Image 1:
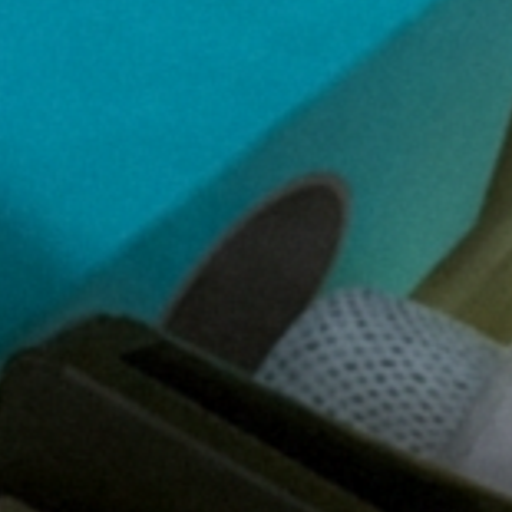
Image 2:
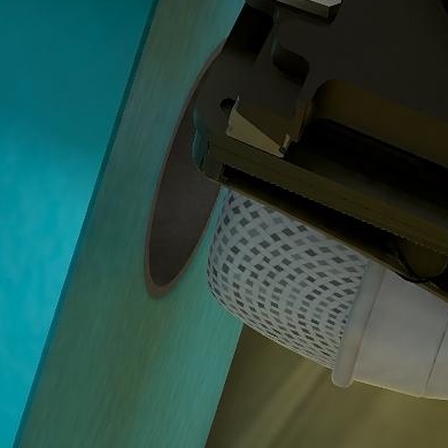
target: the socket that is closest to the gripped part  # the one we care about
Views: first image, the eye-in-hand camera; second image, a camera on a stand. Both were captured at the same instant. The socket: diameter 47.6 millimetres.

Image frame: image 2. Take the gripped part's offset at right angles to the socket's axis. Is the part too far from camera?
No
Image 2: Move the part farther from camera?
Yes
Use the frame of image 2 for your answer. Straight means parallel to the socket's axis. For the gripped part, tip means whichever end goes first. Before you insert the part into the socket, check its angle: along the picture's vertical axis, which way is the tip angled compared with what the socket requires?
Up
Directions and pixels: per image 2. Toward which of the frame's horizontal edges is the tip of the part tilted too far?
Toward the top edge
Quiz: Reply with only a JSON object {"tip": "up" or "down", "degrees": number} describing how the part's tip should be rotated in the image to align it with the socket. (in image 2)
{"tip": "down", "degrees": 3}
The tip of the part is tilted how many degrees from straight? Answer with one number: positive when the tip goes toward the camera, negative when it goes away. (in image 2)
+5°
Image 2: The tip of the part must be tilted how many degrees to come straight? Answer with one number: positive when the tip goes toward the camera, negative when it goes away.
-5°
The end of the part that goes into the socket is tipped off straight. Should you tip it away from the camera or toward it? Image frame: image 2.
away
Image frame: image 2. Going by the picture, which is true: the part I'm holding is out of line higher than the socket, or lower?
lower
